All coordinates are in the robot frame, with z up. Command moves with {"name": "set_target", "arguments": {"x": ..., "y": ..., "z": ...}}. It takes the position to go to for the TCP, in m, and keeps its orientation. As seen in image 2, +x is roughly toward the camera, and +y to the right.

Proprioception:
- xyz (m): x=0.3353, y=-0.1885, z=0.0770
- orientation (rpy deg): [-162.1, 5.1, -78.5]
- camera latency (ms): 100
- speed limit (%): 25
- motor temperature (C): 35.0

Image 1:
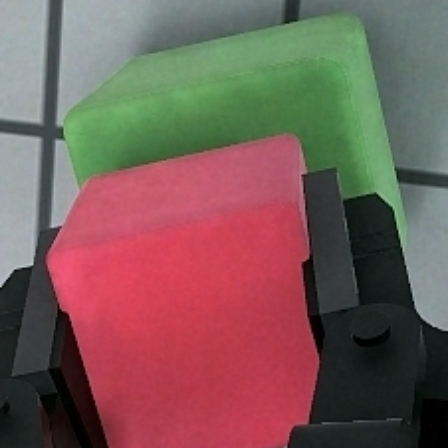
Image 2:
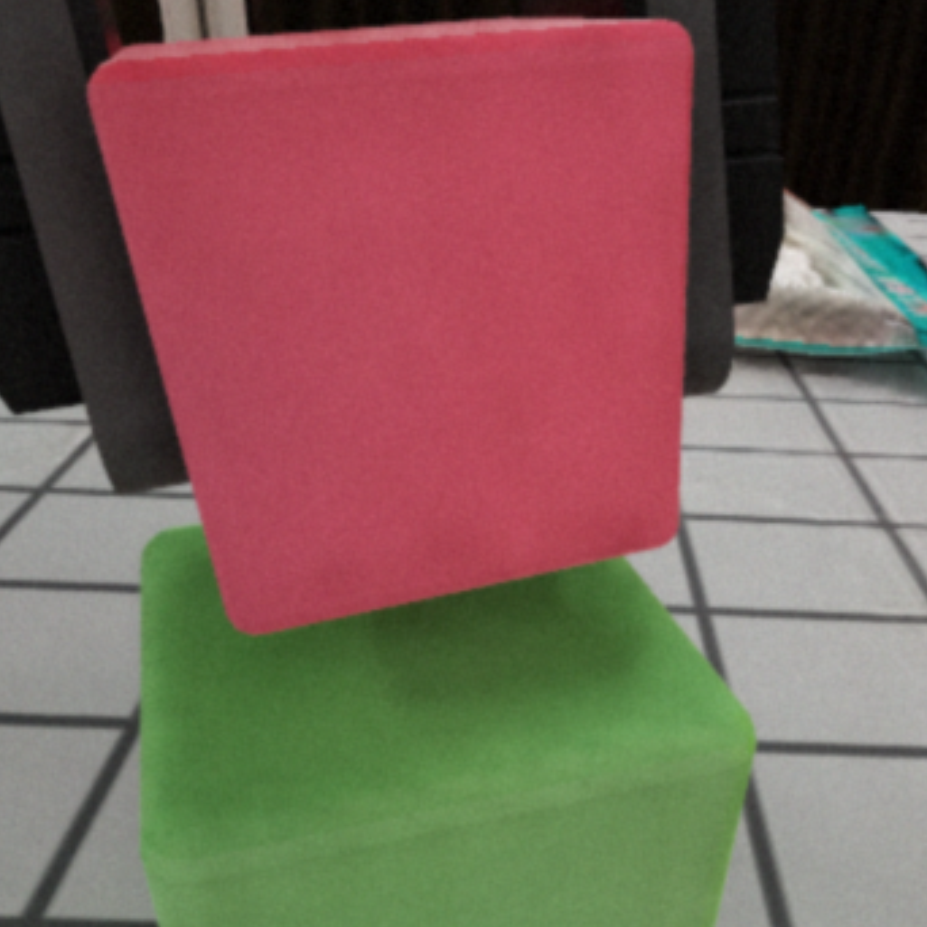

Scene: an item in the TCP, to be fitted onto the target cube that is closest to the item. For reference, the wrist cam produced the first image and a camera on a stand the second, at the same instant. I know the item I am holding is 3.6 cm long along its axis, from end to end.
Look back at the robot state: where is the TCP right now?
x=0.3353, y=-0.1885, z=0.0770
